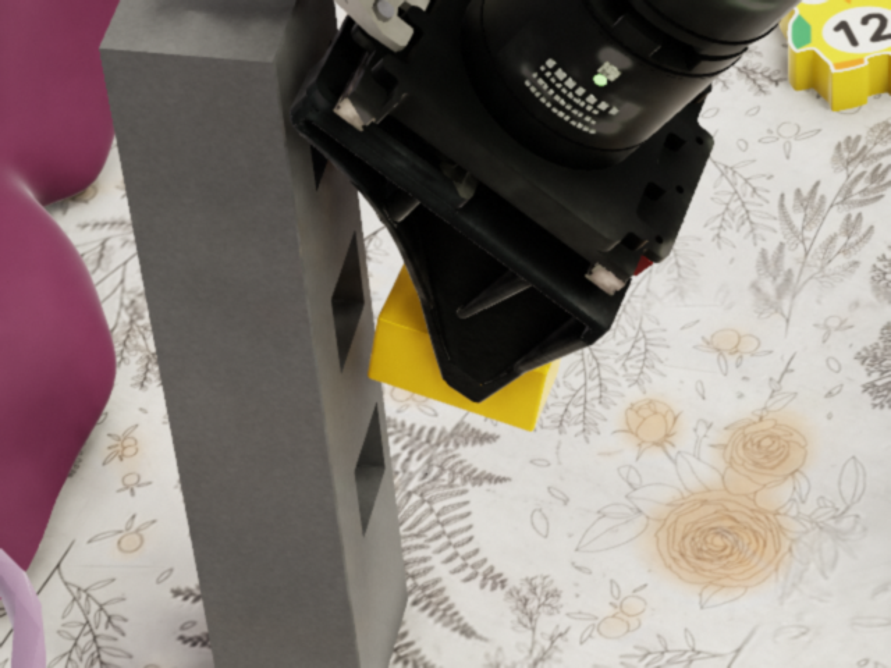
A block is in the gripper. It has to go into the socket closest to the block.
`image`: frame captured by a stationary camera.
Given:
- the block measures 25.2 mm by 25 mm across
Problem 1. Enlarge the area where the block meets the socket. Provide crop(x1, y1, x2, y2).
crop(270, 170, 630, 530)
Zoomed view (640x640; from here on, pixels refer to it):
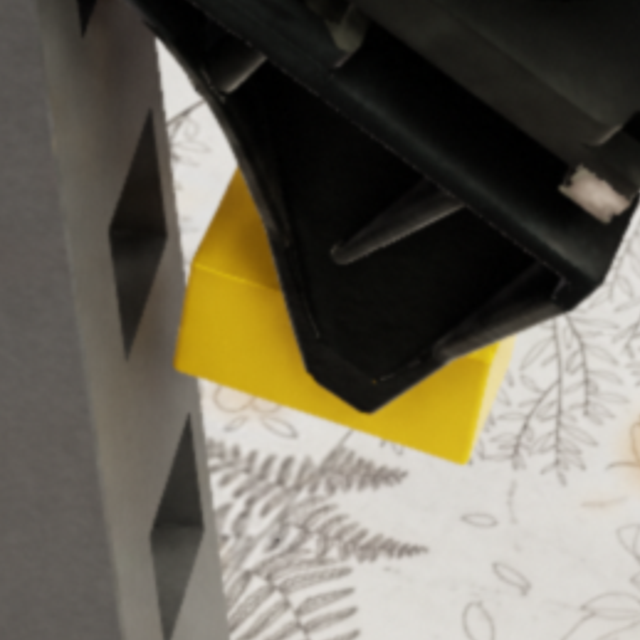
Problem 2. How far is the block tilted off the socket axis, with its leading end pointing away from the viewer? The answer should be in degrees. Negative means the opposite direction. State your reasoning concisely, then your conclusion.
If it were straight, the block would be seen about 77° from end-on
It's seen about 82° from end-on
Its rear end leans 82 - 77 = 5° away from the viewer, so its leading end points toward the viewer
=> -5
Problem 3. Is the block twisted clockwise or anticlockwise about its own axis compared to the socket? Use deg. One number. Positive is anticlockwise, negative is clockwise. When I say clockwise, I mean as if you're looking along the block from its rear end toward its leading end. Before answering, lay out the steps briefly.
Across its leading end, its midline runs from (179, 316) to (229, 212)
Matched to the socket, that would run from (179, 317) to (229, 211)
So it's rolled about 1° clockwise
=> -1
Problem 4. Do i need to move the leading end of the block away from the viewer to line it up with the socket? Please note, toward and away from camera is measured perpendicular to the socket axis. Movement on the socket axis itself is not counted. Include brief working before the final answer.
Leading end at (205, 263), socket at (138, 234)
Gap along the axis ≈ 9.7 mm
Pushed straight in, it lands at (145, 258)
Its miss has a component of 9.6 px away from the viewer
Scale that way ≈ 1.45 px/mm
Offset = 9.6 / 1.45 = 6.6 mm
=> No
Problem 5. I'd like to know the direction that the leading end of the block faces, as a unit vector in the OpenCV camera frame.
[-0.94, -0.31, 0.12]
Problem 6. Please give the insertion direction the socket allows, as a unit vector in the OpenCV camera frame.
[-0.97, -0.10, 0.20]
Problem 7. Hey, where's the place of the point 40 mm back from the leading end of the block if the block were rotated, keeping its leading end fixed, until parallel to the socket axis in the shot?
(451, 288)
